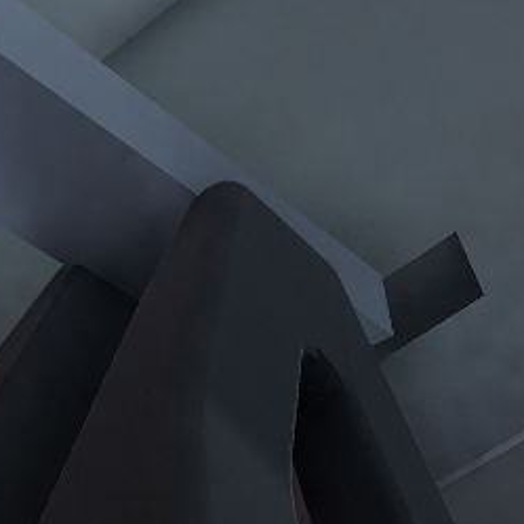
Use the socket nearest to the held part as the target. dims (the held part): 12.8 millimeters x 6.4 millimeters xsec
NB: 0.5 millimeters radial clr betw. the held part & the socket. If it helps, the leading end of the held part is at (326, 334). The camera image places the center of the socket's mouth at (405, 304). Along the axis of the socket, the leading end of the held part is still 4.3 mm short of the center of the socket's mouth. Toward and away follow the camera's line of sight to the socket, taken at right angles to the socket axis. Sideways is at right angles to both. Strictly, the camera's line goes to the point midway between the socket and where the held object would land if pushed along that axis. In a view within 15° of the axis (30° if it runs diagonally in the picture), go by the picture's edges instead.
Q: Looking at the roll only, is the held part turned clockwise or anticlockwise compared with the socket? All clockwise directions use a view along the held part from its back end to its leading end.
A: Clockwise
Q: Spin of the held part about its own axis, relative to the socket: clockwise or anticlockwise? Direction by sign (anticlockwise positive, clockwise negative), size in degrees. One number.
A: -8
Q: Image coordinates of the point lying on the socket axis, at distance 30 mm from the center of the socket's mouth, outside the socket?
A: (198, 155)
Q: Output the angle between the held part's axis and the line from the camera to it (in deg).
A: 43
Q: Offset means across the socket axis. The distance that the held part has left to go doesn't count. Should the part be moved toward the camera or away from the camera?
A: toward the camera
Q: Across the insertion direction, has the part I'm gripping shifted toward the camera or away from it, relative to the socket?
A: It has shifted away from the camera.
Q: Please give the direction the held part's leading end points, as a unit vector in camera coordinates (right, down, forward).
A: [0.63, 0.44, 0.64]
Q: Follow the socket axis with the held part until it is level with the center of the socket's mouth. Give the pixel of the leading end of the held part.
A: (352, 351)
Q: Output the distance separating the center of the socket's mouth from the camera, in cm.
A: 13.8 cm
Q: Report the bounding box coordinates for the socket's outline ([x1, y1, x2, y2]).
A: [332, 231, 484, 377]
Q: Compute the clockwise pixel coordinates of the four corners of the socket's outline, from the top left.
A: (332, 312), (456, 231), (484, 295), (355, 377)
